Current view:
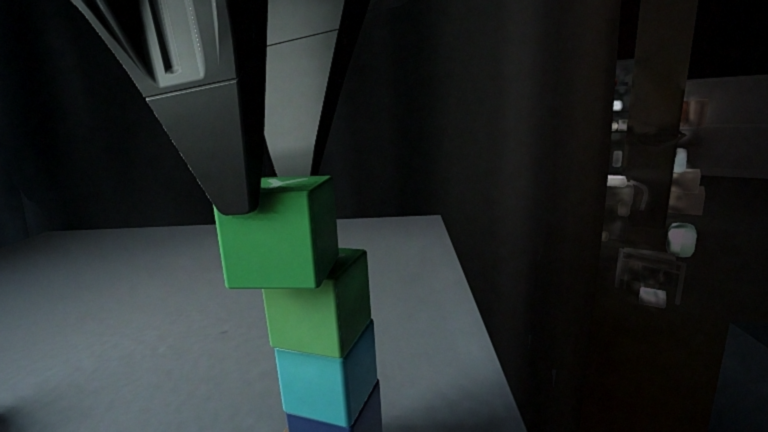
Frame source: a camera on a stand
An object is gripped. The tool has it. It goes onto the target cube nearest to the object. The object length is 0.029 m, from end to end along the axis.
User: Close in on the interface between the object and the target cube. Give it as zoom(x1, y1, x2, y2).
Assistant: zoom(100, 90, 420, 410)
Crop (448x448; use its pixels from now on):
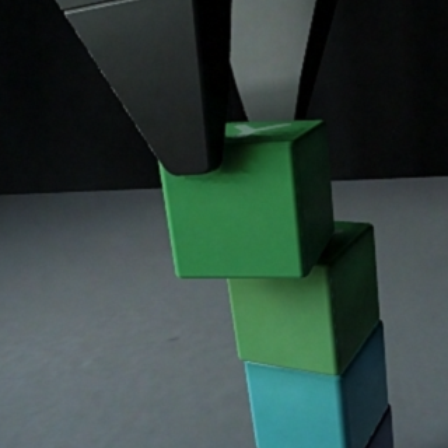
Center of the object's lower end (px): (262, 253)
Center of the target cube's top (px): (302, 237)
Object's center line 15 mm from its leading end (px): (255, 192)
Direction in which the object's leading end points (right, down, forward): [0.04, 0.97, 0.24]
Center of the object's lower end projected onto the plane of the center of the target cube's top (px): (263, 259)
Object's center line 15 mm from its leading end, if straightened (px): (255, 193)

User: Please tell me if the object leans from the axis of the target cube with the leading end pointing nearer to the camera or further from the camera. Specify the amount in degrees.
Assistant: 1° nearer

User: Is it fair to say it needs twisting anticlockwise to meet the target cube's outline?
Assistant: No

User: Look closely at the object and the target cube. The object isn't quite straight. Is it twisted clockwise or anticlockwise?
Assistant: anticlockwise

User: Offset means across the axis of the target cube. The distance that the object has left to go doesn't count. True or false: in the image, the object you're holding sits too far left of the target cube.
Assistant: True

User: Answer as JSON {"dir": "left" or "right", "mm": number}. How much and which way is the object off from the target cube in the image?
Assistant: {"dir": "left", "mm": 10.0}

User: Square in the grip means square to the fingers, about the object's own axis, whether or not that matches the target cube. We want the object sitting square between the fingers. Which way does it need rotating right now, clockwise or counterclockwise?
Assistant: It needs rotating clockwise, by 13°.

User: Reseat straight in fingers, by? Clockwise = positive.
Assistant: +13°

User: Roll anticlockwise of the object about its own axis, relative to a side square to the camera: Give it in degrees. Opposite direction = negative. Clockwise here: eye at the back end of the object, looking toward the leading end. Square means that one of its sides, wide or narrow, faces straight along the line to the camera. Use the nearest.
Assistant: -21

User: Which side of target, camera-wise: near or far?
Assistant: Near.
